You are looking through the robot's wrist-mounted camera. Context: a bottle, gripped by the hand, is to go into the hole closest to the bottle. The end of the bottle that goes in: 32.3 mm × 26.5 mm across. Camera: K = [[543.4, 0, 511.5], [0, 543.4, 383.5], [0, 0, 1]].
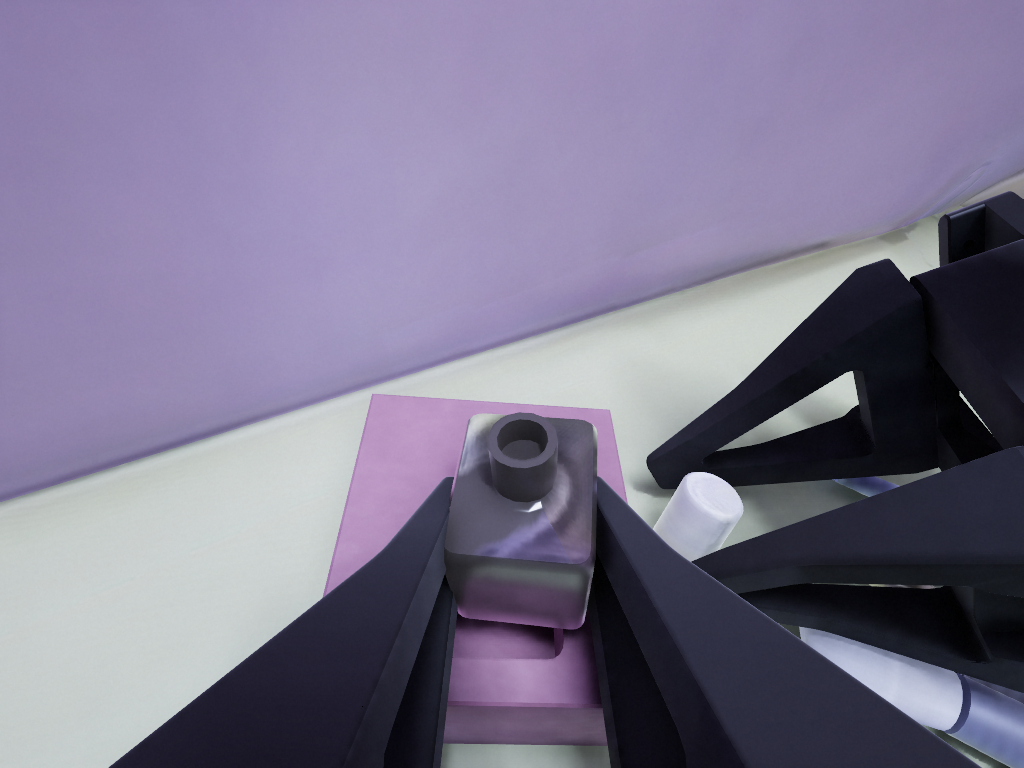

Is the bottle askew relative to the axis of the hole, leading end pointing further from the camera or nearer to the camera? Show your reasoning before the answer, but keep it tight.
If it were straight, the bottle would be seen about 29° from end-on
It's seen about 26° from end-on
Its top leans 29 - 26 = 3° nearer to the camera, so its leading end points further from the camera
Answer: Further
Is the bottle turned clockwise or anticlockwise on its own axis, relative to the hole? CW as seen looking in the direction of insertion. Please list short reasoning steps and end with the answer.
Across its leading end, its midline runs from [468, 546] to [586, 559]
Matched to the hole, that would run from [467, 553] to [585, 552]
So it's rolled about 7° clockwise
Answer: Clockwise
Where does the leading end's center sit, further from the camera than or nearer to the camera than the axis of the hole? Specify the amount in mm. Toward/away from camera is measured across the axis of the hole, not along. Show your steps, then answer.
Leading end at [526, 552], hole at [490, 570]
Gap along the axis ≈ 3.1 mm
Pushed straight in, it lands at [524, 559]
Its miss has a component of 18.9 px further from the camera
Scale that way ≈ 4.19 px/mm
Offset = 18.9 / 4.19 = 4.5 mm
Answer: Further, 4.5 mm
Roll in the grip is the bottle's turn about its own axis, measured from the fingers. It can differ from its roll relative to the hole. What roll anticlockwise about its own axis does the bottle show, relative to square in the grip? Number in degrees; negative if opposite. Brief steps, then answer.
Across its leading end, its midline runs from [468, 546] to [586, 559]
Square in the fingers, that would run from [467, 552] to [585, 552]
So it's rolled about 7° clockwise
Answer: -7
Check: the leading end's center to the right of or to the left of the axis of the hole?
Right
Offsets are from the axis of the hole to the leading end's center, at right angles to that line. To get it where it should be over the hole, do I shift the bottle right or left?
left
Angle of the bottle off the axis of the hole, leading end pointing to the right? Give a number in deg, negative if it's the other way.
6
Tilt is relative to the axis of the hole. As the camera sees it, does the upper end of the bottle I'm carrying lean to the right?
No
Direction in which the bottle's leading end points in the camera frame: [0.00, 0.68, 0.73]
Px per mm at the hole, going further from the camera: 4.3
